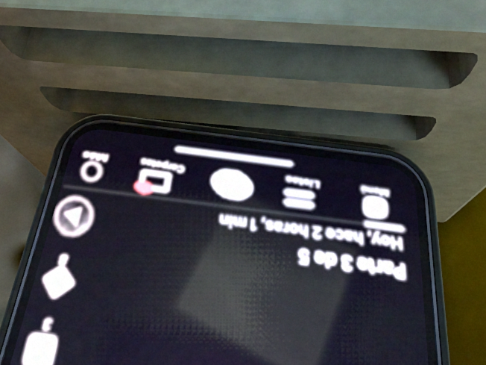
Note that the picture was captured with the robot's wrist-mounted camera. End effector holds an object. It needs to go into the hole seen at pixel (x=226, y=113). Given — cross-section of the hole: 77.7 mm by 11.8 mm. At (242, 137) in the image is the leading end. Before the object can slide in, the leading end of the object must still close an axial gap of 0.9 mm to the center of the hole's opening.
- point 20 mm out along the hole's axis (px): (214, 211)
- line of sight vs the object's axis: 64°
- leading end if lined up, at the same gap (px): (226, 117)
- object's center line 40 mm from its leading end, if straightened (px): (220, 341)
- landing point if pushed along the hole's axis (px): (243, 134)
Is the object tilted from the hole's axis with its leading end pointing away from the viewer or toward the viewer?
away
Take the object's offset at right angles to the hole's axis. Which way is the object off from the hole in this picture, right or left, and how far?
Right, 3.8 mm
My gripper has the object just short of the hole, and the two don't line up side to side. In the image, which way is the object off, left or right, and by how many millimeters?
Right, 3.8 mm
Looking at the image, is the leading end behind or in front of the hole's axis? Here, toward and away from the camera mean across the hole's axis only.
behind
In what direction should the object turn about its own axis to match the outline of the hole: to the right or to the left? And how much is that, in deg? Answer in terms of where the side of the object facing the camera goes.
left, 5°
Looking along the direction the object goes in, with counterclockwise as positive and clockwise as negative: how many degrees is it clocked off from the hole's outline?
-5°
